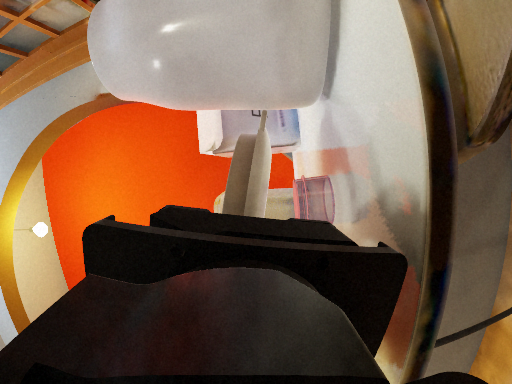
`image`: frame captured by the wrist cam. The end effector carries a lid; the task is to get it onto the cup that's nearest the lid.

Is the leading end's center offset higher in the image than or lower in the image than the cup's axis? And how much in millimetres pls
lower, 4.7 mm

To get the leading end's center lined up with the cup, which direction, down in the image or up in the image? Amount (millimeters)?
up, 4.7 mm

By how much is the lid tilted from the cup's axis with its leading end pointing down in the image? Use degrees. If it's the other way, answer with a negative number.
13

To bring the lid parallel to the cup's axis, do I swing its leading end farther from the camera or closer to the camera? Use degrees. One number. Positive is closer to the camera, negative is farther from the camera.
5

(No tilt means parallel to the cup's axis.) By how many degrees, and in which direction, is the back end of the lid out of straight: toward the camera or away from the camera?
5°, toward the camera

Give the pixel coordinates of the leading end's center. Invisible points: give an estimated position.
x=262, y=211

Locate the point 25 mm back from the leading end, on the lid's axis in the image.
x=233, y=207

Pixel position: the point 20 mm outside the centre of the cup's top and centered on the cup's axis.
x=271, y=205

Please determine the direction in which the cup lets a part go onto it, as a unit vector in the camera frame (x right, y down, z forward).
[0.99, -0.09, -0.08]

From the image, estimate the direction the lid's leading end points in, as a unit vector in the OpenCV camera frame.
[0.99, 0.15, -0.01]

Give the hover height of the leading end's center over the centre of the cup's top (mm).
28.1 mm

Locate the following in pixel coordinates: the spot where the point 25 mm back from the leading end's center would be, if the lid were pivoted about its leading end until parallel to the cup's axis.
x=233, y=214

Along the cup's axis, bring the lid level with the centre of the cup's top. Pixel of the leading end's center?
x=296, y=208
